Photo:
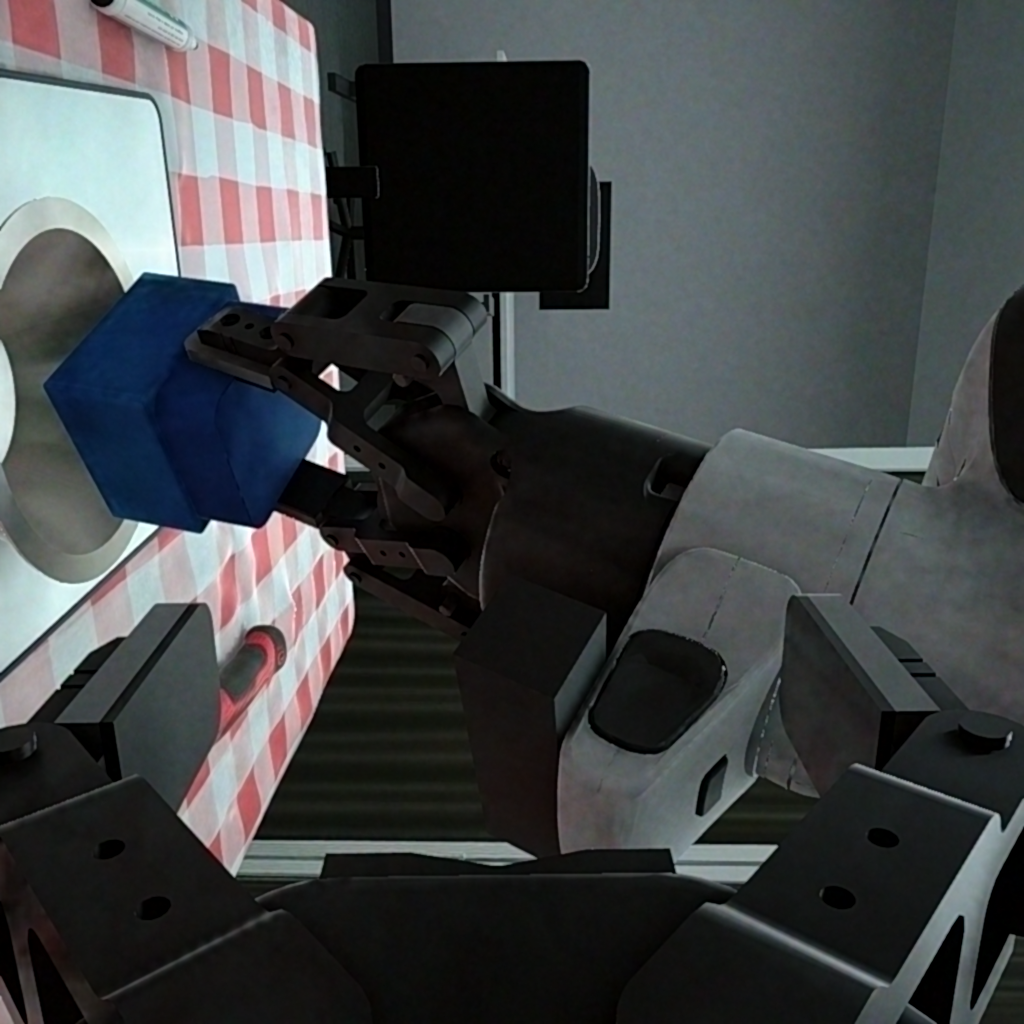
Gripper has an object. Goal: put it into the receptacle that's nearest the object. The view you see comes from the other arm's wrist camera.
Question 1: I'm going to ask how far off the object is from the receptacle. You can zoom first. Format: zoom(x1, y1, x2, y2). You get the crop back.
zoom(0, 150, 540, 690)
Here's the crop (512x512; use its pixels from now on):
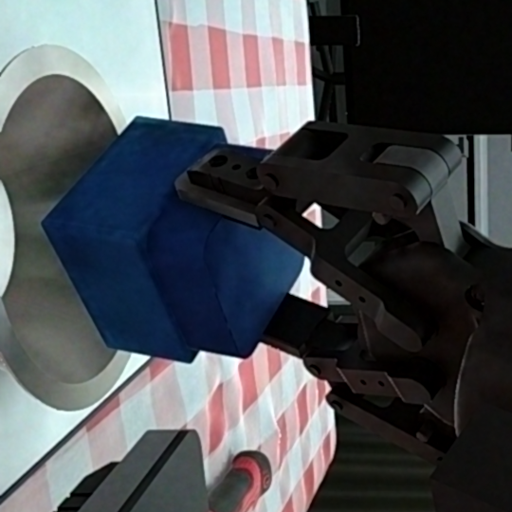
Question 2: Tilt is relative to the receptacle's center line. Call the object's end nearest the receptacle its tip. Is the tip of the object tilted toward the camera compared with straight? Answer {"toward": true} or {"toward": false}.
{"toward": false}
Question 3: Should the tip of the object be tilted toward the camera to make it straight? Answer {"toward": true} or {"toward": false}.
{"toward": true}
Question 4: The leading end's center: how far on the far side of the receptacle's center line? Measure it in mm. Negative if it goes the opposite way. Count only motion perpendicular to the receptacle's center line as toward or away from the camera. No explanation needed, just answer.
-0.6
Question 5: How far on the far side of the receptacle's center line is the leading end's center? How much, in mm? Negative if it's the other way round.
-0.6
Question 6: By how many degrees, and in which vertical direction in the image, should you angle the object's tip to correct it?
8.3° down
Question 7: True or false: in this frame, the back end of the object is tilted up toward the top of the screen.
False
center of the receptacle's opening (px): (76, 232)
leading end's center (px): (120, 232)
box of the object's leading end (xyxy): [36, 113, 185, 349]
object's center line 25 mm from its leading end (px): (179, 242)
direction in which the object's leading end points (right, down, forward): [-0.96, -0.17, 0.22]
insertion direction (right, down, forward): [-1.00, 0.00, 0.04]
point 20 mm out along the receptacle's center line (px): (128, 232)
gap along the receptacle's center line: 17.2 mm
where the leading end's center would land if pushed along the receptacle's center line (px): (76, 232)
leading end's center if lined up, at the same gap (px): (121, 232)
